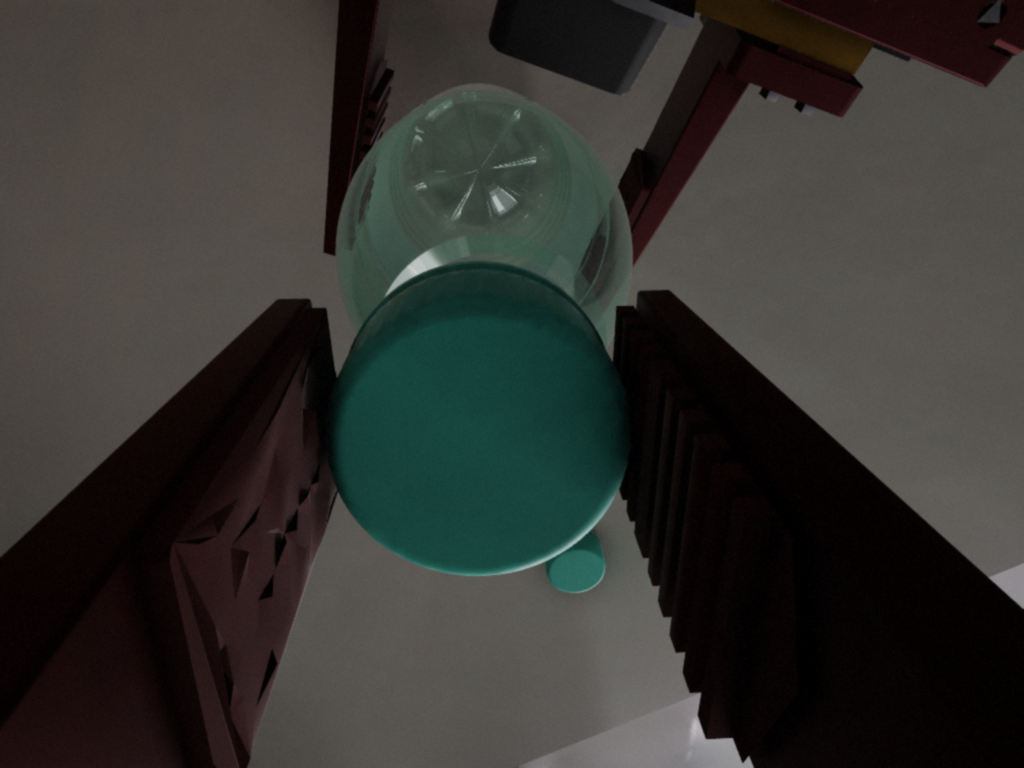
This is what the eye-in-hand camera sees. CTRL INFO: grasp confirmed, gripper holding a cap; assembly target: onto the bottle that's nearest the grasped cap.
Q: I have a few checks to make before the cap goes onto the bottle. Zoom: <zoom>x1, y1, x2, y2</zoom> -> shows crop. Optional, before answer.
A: <zoom>270, 120, 780, 630</zoom>
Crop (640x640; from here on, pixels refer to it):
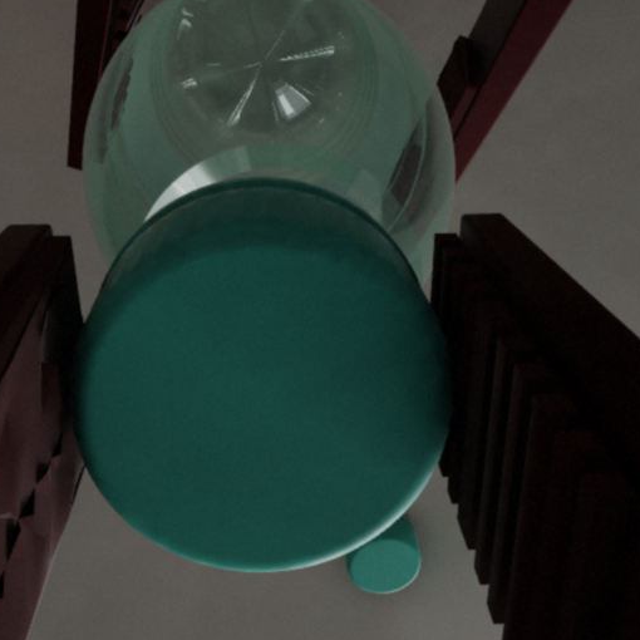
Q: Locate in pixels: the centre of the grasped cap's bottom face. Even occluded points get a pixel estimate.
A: (262, 341)
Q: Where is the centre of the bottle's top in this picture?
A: (277, 290)
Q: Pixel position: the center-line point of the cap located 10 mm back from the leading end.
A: (263, 380)
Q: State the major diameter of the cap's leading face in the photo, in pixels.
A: 329
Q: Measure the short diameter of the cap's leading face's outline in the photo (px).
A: 306
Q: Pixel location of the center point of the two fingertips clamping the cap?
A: (261, 329)
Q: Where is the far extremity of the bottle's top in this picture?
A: (281, 416)
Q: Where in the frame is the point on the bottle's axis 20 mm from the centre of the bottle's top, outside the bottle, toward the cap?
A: (282, 373)
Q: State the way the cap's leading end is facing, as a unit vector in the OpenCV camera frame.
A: [-0.06, -0.34, 0.94]
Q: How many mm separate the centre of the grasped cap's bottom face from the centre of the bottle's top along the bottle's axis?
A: 12.4 mm
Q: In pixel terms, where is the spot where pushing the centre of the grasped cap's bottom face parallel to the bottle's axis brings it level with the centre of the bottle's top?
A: (261, 293)
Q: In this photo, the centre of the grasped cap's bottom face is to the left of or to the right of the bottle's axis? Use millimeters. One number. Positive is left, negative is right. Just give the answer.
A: +1.8
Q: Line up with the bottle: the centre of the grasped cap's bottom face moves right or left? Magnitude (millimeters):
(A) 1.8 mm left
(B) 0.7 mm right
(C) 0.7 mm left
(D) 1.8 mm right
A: D
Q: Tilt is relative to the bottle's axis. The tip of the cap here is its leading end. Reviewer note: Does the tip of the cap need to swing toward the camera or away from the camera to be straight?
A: The tip needs to swing 5° toward the camera.
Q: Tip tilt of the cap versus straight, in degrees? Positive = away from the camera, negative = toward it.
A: +5°
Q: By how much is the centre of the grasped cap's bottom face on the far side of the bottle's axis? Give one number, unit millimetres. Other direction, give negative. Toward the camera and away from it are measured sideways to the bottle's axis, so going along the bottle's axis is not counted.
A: +0.3
